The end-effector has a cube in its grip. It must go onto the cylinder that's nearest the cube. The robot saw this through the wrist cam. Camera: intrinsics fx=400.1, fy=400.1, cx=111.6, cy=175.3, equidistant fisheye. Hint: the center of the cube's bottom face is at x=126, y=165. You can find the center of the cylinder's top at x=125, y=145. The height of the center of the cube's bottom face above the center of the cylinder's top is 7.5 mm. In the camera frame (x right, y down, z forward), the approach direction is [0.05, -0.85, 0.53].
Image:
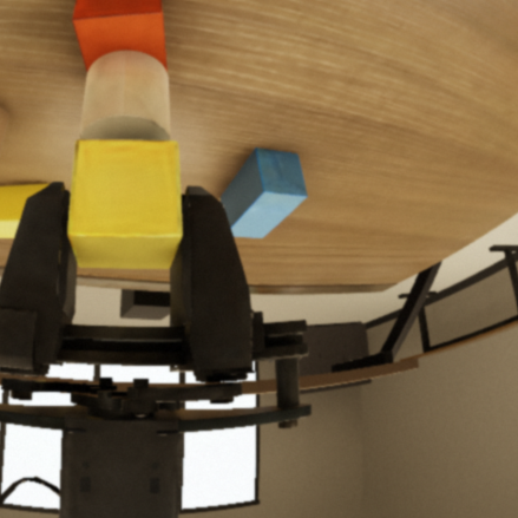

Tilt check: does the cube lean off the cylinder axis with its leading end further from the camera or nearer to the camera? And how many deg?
nearer, 2 degrees
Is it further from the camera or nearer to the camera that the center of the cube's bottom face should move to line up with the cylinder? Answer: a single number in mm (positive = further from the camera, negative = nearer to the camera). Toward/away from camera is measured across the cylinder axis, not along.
-0.1
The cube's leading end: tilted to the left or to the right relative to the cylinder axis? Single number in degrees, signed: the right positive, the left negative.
-1
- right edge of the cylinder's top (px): x=171, y=147
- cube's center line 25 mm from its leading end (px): x=125, y=240
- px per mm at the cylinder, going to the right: 3.1
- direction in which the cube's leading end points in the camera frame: [0.03, -0.87, 0.49]
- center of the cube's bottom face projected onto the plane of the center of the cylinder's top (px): x=127, y=145
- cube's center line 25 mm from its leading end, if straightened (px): x=123, y=239
